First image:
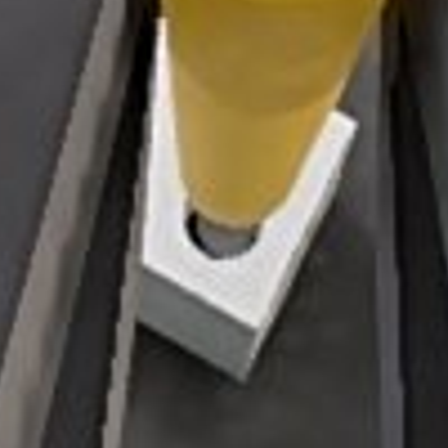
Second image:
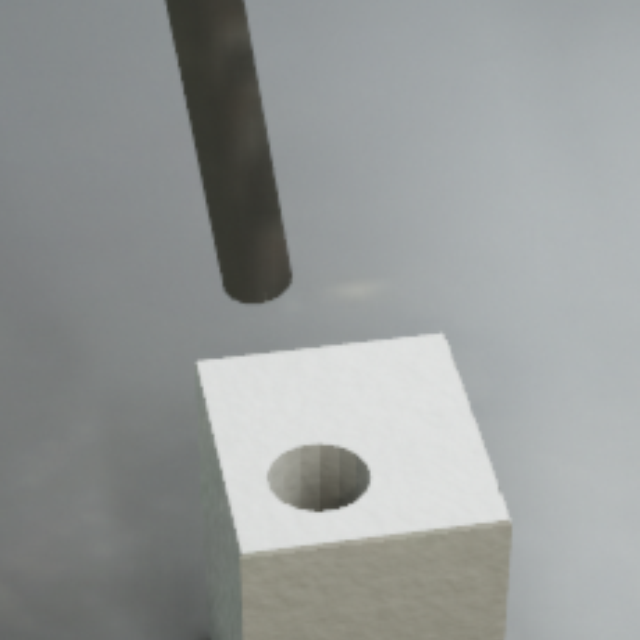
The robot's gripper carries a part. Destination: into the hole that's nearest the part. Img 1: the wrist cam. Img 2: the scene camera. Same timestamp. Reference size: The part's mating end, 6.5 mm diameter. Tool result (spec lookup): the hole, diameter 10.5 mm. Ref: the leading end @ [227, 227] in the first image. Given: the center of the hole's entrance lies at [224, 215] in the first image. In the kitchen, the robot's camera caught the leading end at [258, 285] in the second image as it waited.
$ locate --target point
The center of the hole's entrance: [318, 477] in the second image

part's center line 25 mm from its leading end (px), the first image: [229, 213]
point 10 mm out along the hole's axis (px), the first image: [227, 198]
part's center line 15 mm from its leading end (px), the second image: [234, 156]
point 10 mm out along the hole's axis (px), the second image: [318, 400]
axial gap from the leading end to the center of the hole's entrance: 26.8 mm
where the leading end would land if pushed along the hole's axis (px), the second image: [264, 501]
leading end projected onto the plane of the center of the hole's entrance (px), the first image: [219, 271]
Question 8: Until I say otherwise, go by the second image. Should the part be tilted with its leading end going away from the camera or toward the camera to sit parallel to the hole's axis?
toward
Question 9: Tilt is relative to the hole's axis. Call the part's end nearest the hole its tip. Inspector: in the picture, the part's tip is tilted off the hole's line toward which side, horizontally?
Right
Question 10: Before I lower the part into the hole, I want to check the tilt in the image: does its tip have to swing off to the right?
No
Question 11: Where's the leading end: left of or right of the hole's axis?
left
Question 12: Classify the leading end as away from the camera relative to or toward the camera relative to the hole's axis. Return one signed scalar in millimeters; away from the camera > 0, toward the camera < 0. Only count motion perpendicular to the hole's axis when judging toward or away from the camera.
-3.5
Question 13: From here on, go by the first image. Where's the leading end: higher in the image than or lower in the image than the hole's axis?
lower
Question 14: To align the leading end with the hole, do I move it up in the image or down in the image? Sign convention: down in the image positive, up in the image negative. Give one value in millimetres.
-6.6
